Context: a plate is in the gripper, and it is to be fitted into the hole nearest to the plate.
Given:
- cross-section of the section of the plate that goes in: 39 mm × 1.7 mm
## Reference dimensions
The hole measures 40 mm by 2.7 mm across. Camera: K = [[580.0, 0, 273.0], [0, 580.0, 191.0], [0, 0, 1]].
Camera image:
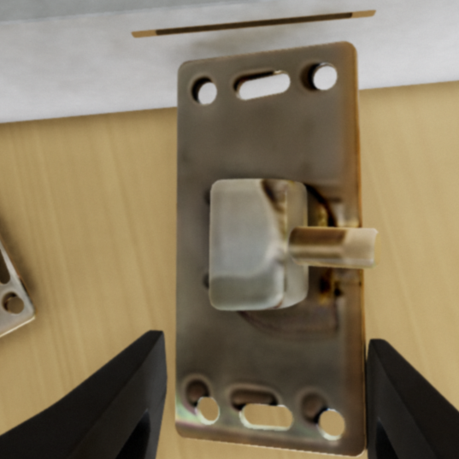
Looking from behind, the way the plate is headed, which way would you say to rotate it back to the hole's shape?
Clockwise.
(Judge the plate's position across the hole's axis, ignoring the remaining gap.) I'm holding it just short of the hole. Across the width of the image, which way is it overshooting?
To the right.
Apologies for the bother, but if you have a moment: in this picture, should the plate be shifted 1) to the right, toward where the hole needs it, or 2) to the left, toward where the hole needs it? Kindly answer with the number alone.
2
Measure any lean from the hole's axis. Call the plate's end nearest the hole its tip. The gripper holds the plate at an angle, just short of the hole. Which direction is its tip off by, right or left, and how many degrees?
Right, 5 degrees
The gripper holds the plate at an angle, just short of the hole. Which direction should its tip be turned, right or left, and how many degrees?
Left, 5 degrees
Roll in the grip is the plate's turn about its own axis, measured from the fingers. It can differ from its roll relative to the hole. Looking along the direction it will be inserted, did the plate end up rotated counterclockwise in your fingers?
Yes
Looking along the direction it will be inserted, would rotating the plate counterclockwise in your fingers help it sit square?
No
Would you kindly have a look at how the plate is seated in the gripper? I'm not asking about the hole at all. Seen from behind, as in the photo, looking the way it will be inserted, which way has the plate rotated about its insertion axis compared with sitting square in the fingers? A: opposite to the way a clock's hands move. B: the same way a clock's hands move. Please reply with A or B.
A
